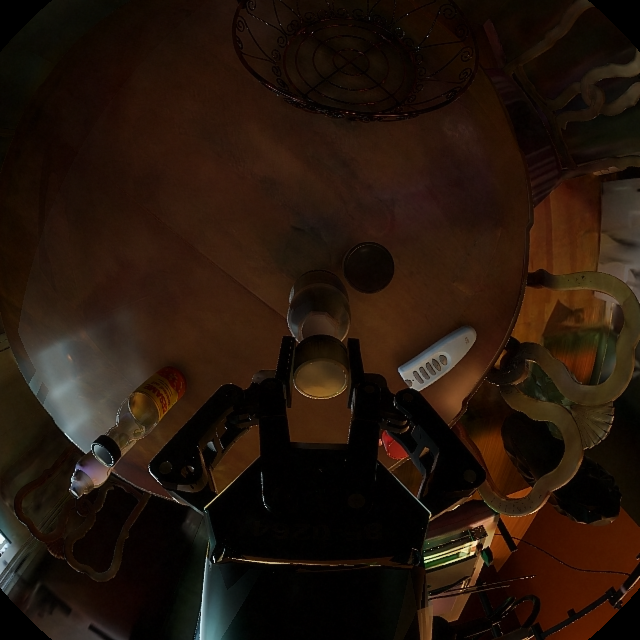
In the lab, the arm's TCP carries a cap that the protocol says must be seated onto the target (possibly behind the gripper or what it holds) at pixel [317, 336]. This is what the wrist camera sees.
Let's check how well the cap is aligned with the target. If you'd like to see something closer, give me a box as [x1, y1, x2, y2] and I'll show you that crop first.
[230, 290, 360, 420]
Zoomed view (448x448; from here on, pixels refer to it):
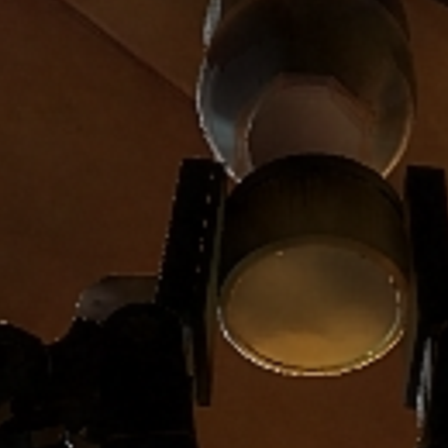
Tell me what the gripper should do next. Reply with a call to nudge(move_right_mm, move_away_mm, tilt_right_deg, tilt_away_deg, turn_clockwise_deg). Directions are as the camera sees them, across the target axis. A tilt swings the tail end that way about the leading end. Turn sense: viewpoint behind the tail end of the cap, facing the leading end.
nudge(-2.1, -7.5, -1, -19, 0)
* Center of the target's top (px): (302, 160)
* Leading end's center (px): (312, 230)
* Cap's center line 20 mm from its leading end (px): (314, 310)
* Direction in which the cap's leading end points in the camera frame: [-0.01, -0.54, 0.84]
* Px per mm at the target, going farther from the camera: 5.0
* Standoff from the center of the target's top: 17.5 mm
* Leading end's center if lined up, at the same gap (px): (301, 190)
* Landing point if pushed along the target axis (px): (312, 197)
